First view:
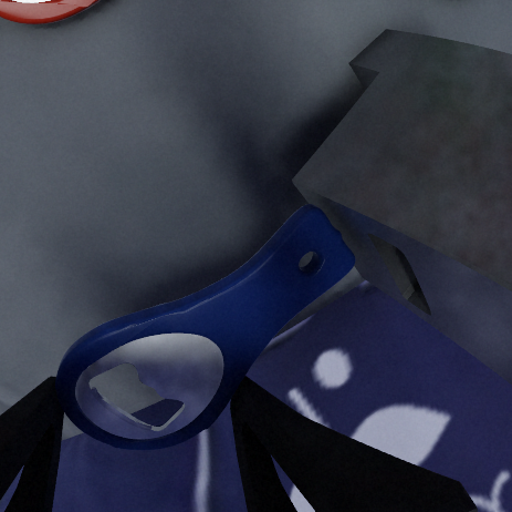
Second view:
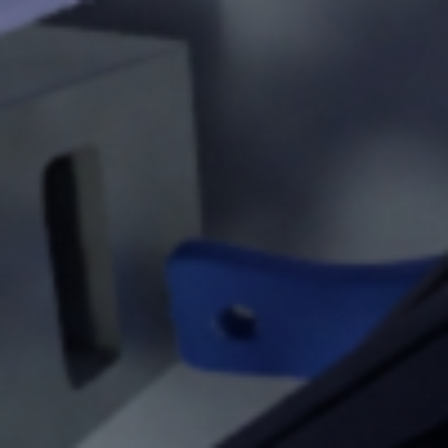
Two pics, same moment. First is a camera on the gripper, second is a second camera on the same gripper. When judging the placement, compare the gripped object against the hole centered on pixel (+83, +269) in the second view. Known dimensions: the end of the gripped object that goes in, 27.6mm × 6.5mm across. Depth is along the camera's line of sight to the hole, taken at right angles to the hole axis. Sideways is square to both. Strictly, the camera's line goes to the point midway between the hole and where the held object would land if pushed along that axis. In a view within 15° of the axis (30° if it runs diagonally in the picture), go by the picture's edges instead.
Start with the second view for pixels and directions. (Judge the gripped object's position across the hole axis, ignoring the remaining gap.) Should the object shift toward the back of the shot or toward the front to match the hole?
Toward the front
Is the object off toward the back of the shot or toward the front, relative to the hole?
Toward the back
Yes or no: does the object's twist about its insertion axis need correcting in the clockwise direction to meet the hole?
Yes
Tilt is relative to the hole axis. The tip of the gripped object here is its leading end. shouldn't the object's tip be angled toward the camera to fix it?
no
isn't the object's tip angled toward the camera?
yes
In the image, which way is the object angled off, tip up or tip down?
Tip down
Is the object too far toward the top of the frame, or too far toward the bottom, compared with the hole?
Too far toward the bottom
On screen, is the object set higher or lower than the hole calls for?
lower
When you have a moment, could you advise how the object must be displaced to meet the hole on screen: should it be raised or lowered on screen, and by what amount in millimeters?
Raised, 2.5 mm
